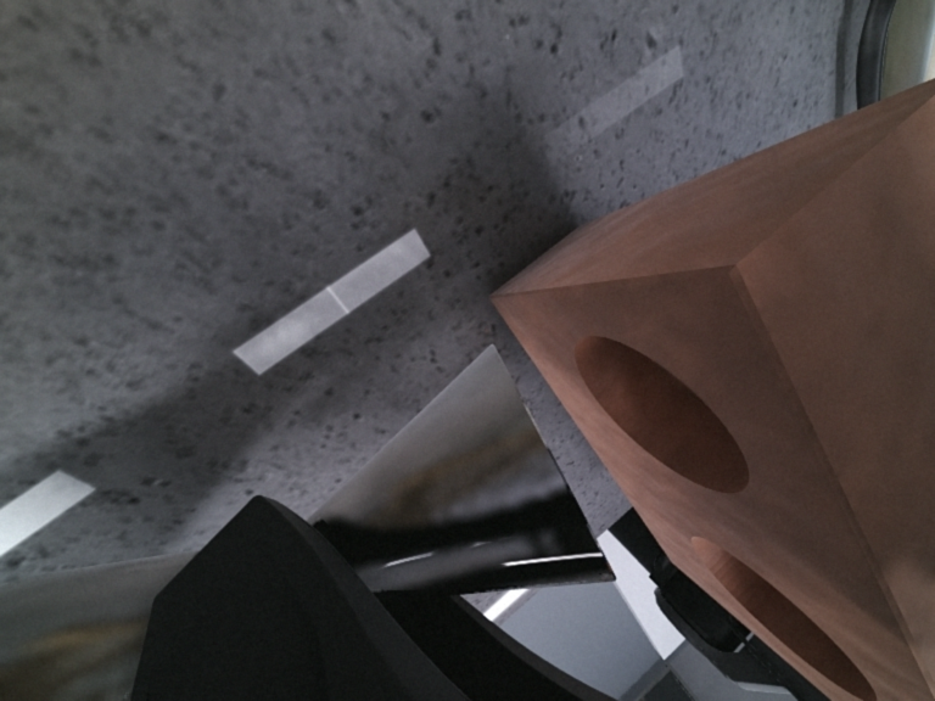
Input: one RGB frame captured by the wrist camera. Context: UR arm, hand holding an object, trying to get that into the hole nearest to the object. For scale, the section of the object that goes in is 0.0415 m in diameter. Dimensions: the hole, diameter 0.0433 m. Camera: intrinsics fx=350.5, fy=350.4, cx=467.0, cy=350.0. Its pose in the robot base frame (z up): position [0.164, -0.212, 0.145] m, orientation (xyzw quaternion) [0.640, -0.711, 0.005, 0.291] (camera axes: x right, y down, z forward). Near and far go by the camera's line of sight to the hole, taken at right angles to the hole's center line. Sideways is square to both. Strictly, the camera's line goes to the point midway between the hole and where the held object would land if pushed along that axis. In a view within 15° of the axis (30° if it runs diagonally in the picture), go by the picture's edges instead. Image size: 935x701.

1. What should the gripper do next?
Tilt the object's rear end 14 deg toward the bottom of the picture and 6 deg to the near side, pivoting on its leading end. Shift the object 7 mm toward the bottom of the picture and 19 mm to the far side. Then guide it straight in.
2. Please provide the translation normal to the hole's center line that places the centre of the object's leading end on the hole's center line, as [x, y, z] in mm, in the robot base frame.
[-16.7, -9.7, -4.9]
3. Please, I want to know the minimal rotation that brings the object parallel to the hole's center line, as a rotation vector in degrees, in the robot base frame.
[13, 7, 3]
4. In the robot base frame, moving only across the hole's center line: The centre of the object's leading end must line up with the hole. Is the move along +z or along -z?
-z
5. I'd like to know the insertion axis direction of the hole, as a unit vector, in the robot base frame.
[0.50, -0.86, 0.00]
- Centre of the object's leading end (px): [547, 448]
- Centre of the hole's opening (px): [645, 411]
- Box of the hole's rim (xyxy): [574, 336, 748, 492]
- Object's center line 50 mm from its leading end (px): [304, 568]
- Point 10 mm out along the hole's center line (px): [612, 440]
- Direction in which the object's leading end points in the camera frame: [0.88, -0.46, -0.07]
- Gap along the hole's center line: 24 mm
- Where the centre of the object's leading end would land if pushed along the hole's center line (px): [647, 361]
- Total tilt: 15 deg
